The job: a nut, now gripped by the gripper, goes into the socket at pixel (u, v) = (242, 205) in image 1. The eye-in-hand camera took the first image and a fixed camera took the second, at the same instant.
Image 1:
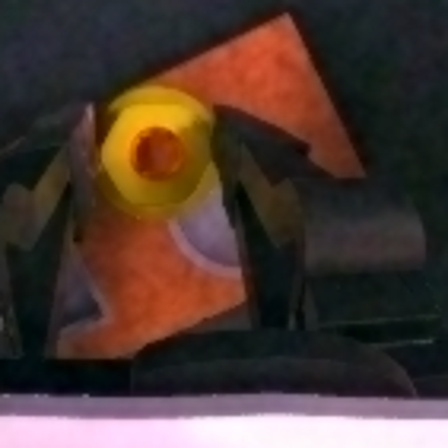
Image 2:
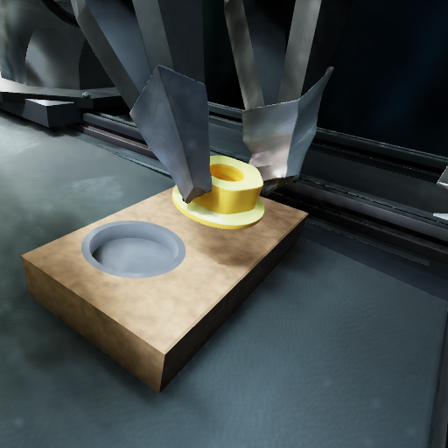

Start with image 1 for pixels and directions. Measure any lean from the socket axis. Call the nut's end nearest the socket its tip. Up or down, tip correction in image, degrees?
Up 6°
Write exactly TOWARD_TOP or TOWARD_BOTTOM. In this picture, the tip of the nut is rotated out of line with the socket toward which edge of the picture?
TOWARD_BOTTOM
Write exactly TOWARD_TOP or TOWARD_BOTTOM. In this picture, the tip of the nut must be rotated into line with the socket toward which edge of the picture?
TOWARD_TOP
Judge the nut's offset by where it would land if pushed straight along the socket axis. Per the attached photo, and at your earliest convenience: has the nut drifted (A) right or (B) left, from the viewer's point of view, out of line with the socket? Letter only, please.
B
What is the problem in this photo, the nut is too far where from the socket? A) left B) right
A
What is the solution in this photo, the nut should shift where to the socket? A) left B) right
B
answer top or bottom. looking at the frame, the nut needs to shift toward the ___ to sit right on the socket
bottom
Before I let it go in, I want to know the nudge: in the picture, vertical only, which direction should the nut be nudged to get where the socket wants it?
Down
